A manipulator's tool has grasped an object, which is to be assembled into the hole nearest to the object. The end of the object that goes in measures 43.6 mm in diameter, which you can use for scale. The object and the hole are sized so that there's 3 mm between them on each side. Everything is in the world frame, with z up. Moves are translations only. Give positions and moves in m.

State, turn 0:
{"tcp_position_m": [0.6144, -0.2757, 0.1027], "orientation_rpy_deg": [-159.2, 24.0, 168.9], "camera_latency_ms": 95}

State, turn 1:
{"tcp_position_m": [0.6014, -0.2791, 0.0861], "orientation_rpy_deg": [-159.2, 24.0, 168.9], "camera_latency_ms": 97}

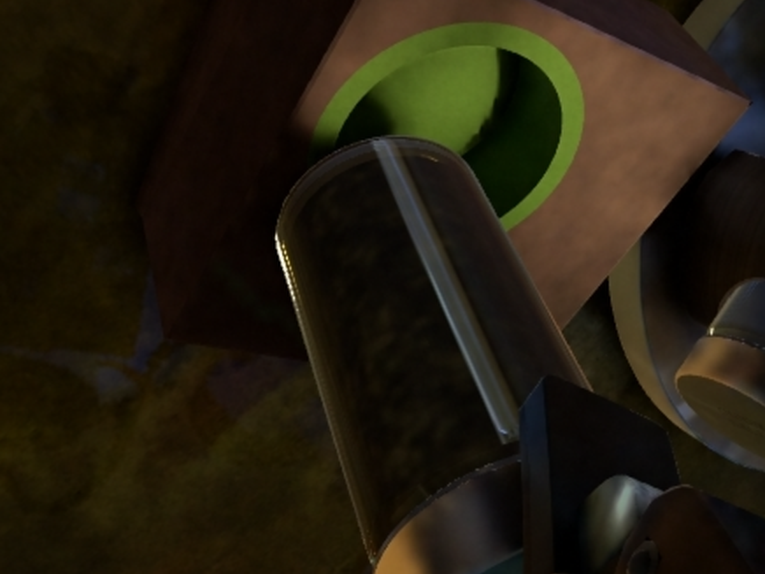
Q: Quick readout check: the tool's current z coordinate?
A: 0.0861
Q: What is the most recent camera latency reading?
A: 97 ms
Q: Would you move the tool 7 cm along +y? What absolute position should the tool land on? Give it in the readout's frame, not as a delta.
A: [0.6014, -0.2091, 0.0861]
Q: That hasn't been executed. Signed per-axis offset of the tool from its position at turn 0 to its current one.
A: [-0.0130, -0.0034, -0.0166]
